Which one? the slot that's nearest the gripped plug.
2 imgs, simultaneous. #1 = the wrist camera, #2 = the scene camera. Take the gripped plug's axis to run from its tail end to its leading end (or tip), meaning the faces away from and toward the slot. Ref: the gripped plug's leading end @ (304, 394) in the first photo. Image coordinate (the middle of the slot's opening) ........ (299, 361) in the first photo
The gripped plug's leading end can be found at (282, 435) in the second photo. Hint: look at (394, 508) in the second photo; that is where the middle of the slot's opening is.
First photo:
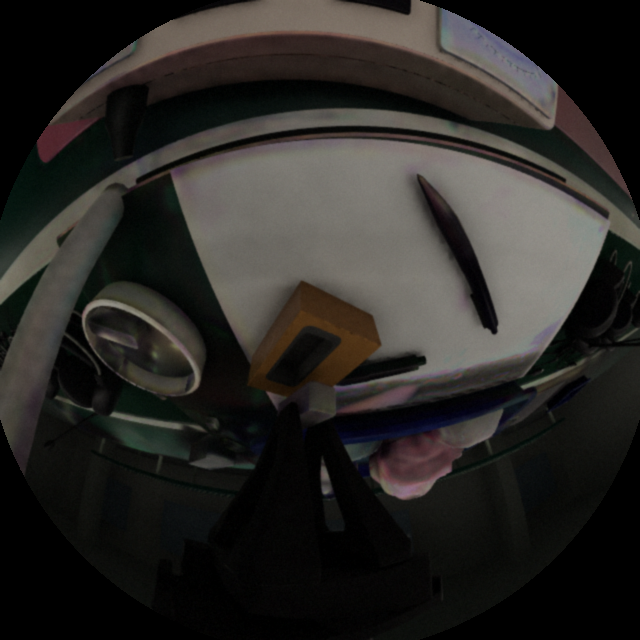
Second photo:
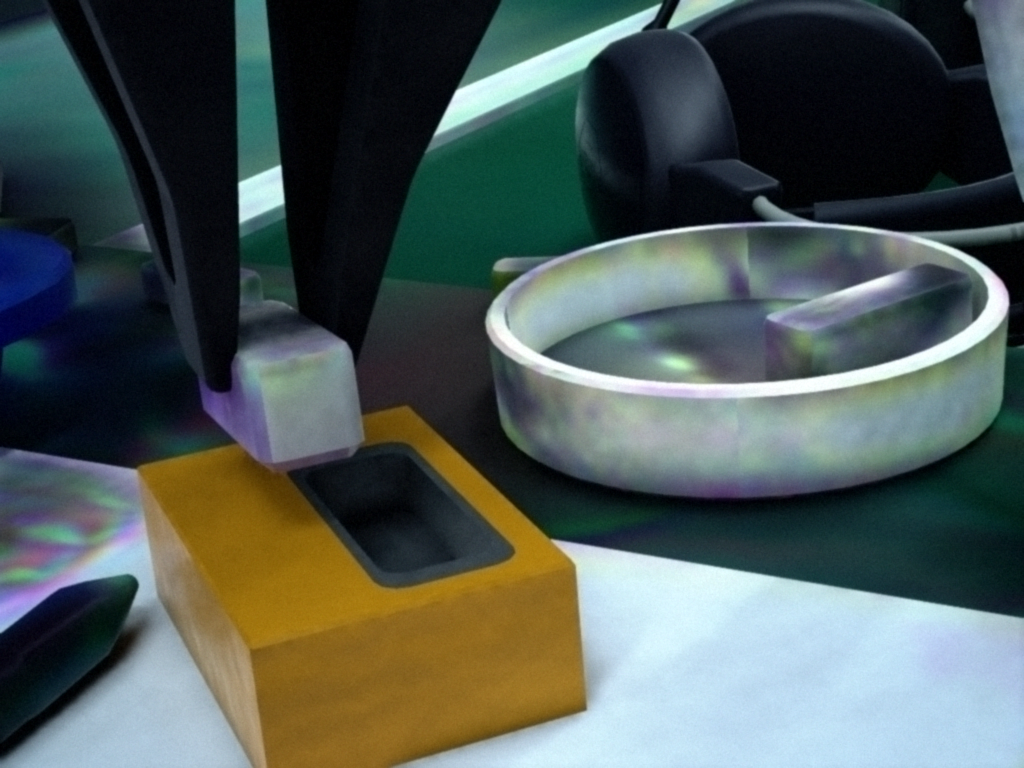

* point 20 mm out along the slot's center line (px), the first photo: (299, 397)
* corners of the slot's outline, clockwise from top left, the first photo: (305, 331), (336, 343), (295, 383), (269, 375)
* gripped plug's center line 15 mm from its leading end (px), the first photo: (303, 421)
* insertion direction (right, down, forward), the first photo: [-0.04, -0.68, 0.74]
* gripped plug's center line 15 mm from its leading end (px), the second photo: (266, 333)
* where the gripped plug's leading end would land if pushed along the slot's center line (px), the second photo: (289, 489)
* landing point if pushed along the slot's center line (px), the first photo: (304, 381)

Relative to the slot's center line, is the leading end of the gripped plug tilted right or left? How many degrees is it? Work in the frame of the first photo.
right, 3°

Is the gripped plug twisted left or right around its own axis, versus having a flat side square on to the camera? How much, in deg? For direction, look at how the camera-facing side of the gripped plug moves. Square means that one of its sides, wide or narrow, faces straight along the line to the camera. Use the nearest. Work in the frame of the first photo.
right, 28°

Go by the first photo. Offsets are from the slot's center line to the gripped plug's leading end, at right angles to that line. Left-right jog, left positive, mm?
2.5 mm

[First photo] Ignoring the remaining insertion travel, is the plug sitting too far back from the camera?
Yes.

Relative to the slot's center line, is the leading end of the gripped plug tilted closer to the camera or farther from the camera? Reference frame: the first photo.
closer

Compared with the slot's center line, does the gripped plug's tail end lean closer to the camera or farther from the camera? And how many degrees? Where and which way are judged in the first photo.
farther, 5°

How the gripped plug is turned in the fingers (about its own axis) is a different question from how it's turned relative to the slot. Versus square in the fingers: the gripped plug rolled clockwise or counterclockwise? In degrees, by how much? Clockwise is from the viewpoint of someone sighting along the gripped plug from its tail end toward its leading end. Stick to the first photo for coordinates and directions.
clockwise, 1°
